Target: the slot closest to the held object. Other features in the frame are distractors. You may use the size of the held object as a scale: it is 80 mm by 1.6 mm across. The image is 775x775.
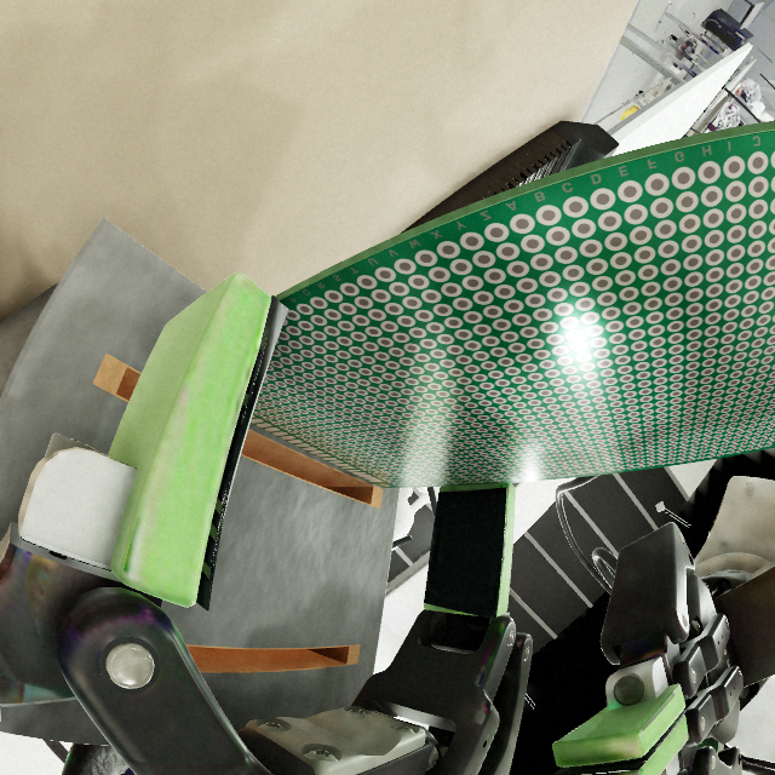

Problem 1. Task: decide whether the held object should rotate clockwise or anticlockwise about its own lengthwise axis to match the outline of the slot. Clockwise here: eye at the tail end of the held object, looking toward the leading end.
Anticlockwise
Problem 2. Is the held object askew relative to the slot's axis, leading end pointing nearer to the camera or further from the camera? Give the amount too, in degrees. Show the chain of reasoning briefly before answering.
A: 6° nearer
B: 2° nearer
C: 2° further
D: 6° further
If it were straight, the held object would be seen about 41° from end-on
It's seen about 39° from end-on
Its tail end leans 41 - 39 = 2° nearer to the camera, so its leading end points further from the camera
So: C
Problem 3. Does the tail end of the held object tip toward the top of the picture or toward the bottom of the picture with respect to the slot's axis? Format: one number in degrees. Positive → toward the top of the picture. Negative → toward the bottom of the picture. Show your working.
Leading end at [292, 441]
50 mm back along its center line: [468, 419]
If it were straight, that would be at [471, 420]
The difference has a component of 1.1 px toward the top of the picture
At about 5.42 px/mm, that's 1.1 / 5.42 = 0.2 mm
Its tail end leans asin(0.2 / 50) = 0° that way
So: 0
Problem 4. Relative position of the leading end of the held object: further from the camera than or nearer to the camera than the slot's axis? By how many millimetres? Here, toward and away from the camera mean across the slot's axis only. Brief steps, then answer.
Leading end at [292, 441], slot at [272, 454]
Gap along the axis ≈ 1.6 mm
Pushed straight in, it lands at [288, 441]
Its miss has a component of 17.4 px further from the camera
Scale that way ≈ 2.97 px/mm
Offset = 17.4 / 2.97 = 5.9 mm
So: Further, 5.9 mm
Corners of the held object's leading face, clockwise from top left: [160, 364], [384, 483], [383, 487], [157, 371]
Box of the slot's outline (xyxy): [115, 366, 373, 504]
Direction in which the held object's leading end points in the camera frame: [-0.79, 0.17, 0.59]
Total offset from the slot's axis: 6.5 mm
